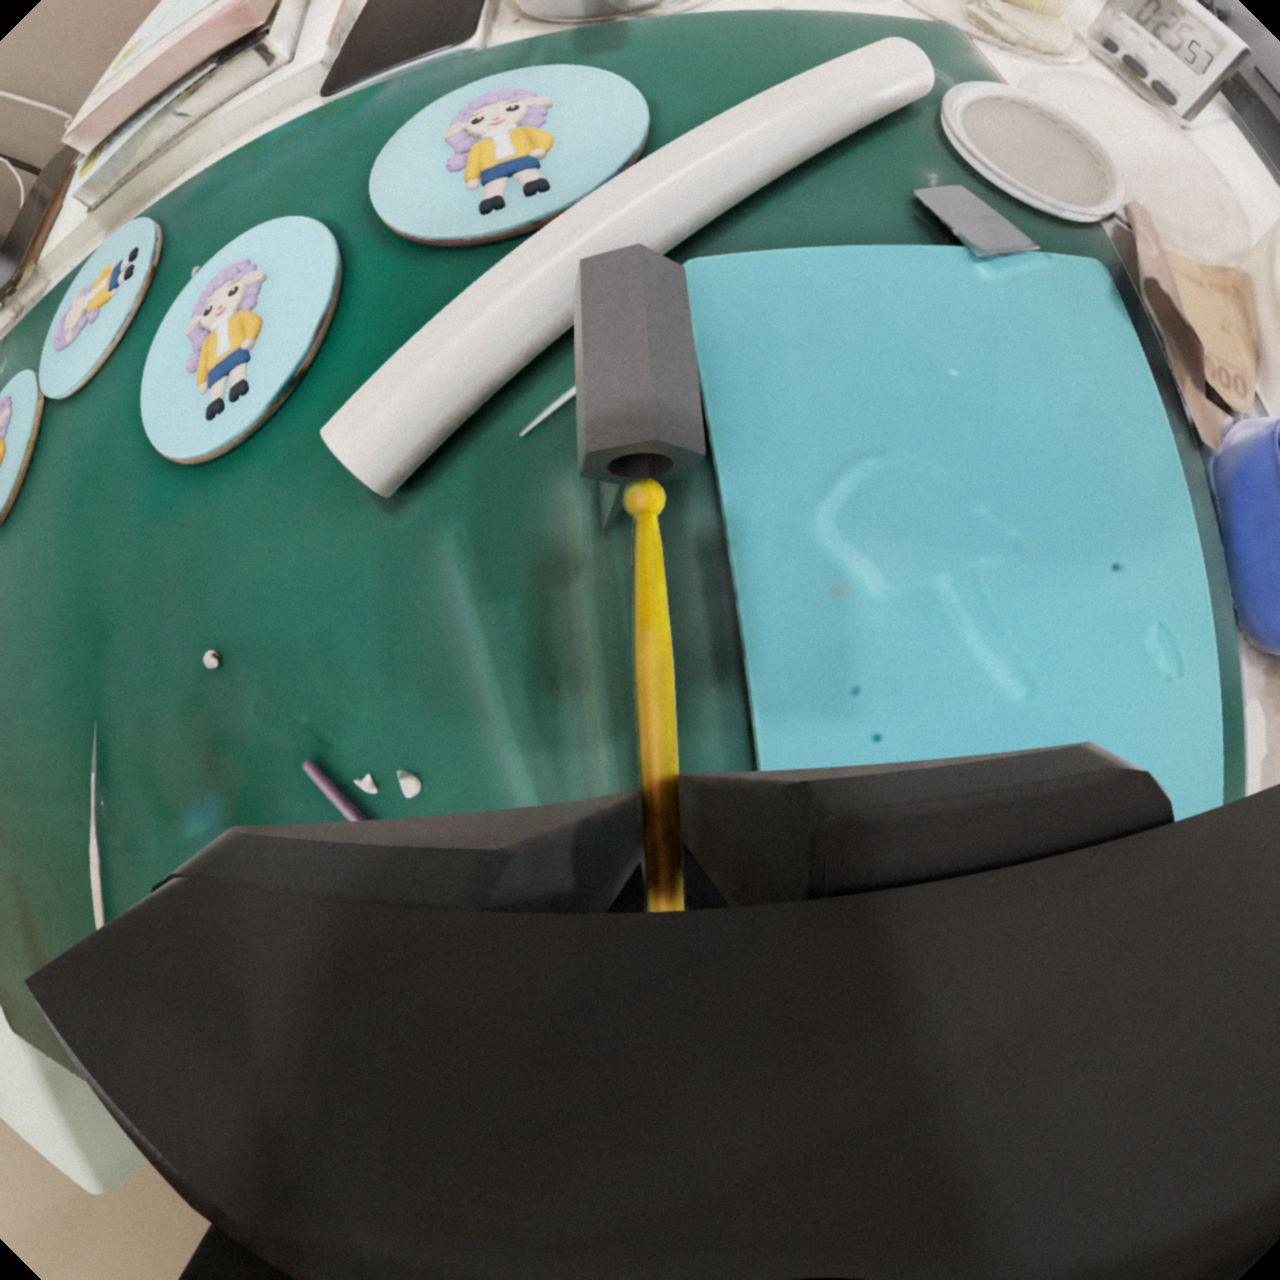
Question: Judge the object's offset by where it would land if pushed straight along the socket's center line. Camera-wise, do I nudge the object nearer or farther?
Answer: nearer
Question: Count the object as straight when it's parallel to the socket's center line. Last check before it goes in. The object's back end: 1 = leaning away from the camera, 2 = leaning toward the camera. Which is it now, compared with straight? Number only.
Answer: 1
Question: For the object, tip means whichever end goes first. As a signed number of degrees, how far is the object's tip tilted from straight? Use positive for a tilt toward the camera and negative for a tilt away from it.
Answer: +3°
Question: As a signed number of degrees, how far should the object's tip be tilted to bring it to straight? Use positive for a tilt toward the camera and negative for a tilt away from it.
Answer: -3°
